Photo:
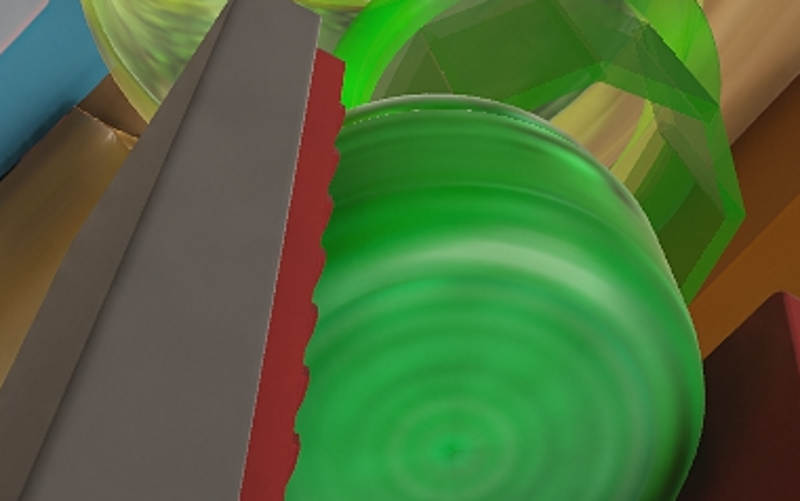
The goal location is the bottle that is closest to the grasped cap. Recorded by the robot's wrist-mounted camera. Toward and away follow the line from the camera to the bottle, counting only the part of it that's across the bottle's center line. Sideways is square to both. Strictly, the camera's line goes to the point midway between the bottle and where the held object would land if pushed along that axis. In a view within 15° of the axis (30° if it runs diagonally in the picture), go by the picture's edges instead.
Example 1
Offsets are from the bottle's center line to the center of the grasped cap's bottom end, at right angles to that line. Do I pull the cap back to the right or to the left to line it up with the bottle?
right

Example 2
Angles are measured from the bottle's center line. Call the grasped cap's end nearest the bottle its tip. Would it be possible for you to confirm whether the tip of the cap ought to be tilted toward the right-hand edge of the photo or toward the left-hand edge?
It ought to be tilted toward the left-hand edge.

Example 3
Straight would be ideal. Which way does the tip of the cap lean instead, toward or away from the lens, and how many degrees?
Away from the lens, 6°

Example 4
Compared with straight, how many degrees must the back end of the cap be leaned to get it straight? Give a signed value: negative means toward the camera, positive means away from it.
+6°

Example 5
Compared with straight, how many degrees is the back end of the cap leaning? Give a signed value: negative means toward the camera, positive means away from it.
-6°
